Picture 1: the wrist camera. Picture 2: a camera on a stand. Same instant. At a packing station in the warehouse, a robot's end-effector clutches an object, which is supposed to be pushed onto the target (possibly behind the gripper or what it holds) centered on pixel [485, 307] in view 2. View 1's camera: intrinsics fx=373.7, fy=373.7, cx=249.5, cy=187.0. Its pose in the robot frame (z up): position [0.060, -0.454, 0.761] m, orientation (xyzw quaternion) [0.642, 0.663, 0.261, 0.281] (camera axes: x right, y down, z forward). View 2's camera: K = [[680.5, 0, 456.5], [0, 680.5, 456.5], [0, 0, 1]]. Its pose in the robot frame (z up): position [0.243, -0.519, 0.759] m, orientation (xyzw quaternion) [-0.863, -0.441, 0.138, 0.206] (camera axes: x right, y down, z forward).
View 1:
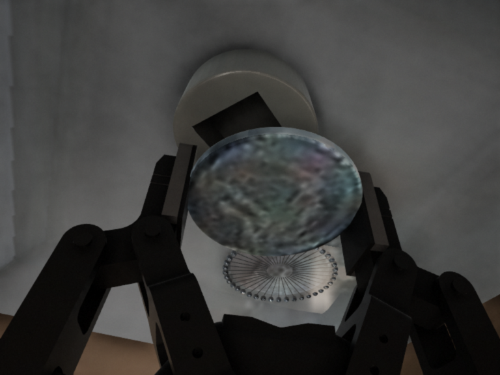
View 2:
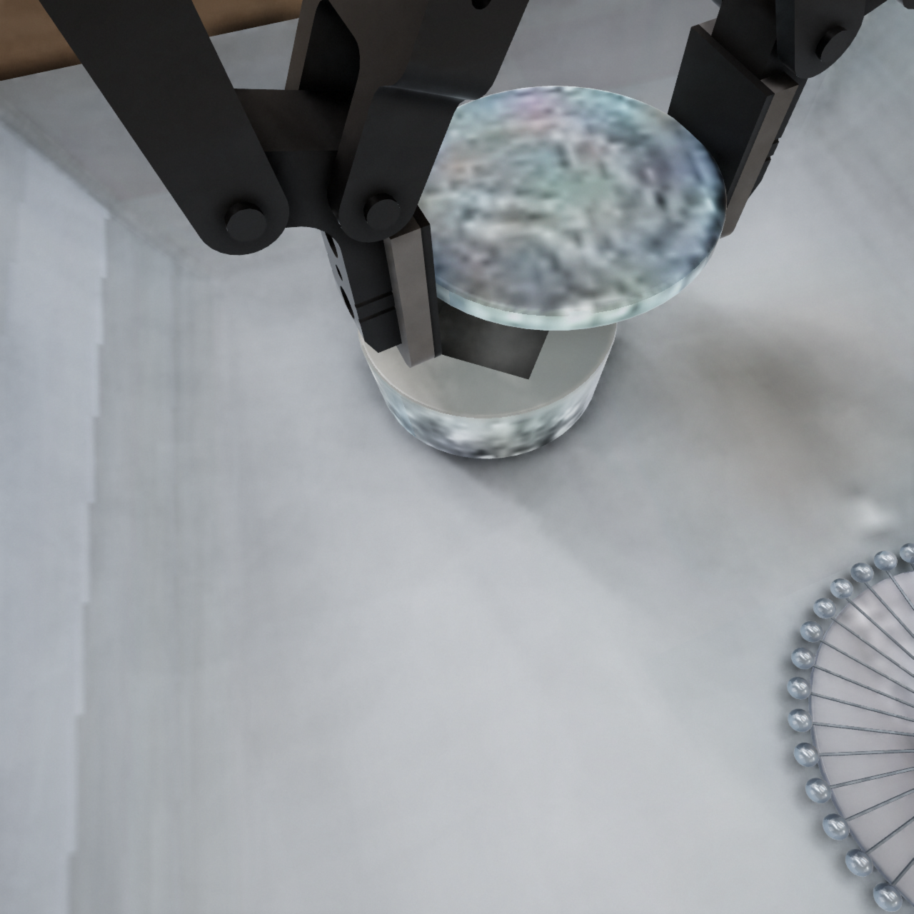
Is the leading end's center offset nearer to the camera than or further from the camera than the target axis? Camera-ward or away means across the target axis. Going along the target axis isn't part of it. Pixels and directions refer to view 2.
further
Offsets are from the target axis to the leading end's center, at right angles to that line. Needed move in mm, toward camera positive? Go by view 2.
2.4 mm
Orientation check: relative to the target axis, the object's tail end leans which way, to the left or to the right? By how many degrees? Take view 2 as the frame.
0 degrees
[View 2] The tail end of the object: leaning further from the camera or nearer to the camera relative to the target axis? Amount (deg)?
1 degree further
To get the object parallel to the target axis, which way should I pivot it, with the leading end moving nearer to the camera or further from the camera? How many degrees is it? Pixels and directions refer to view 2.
1 degree further
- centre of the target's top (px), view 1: (245, 137)
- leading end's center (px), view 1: (273, 196)
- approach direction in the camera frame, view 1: [0.04, -0.71, 0.70]
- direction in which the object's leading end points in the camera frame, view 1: [0.02, -0.70, 0.72]
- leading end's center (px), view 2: (551, 205)
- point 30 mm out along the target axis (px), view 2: (482, 203)
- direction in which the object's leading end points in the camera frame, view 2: [0.06, 0.50, 0.87]
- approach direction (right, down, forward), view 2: [0.06, 0.48, 0.88]
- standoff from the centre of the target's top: 27.2 mm
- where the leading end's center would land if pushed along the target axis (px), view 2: (543, 299)
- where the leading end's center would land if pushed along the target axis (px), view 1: (272, 150)
